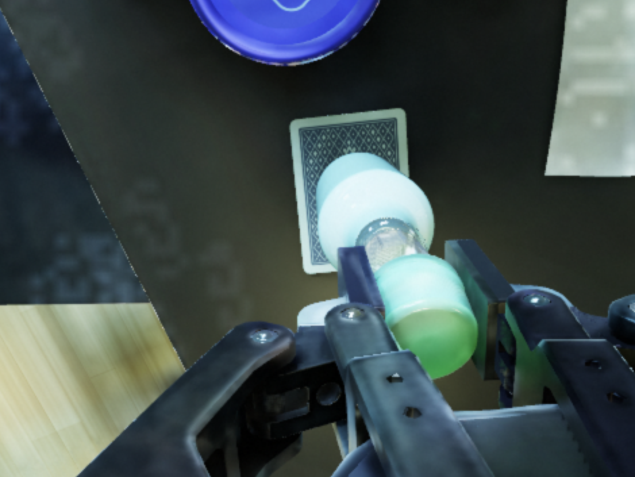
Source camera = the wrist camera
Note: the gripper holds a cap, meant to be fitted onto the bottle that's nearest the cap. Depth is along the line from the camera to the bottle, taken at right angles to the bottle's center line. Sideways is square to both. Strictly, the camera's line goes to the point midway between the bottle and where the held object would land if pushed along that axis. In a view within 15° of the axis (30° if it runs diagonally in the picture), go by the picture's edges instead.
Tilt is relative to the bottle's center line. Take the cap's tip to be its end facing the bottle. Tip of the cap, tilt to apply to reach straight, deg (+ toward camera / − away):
-16°
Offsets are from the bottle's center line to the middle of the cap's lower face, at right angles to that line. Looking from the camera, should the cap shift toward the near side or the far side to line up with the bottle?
Far side
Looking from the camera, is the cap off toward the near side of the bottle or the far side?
Near side
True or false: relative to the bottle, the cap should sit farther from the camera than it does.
True
